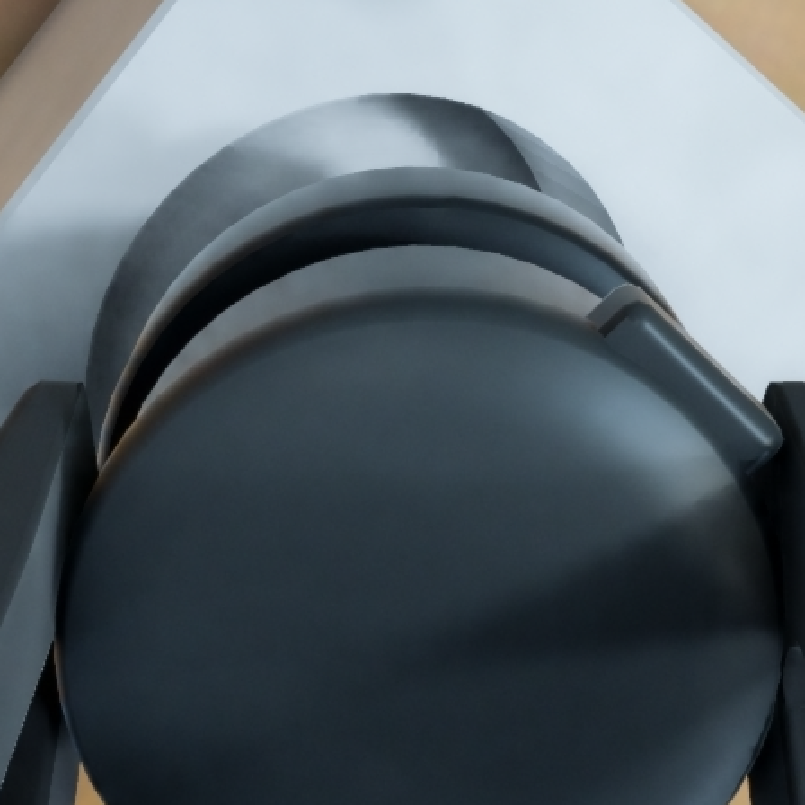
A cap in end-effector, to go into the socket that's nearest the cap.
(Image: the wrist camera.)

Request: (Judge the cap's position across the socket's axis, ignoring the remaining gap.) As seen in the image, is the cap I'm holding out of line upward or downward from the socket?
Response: downward
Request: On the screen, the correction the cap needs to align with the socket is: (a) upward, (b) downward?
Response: (a) upward
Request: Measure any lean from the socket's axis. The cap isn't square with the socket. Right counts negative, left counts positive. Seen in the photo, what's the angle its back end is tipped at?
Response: 16.5°
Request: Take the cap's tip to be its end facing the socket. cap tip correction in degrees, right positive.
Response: -16.5
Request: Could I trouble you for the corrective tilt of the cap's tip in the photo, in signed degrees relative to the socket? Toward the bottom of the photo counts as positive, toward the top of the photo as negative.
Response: -2.8°
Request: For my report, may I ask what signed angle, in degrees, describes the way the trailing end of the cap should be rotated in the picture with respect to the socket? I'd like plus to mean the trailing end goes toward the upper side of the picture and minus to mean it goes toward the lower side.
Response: -2.8°
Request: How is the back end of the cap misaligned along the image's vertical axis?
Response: Tilted up
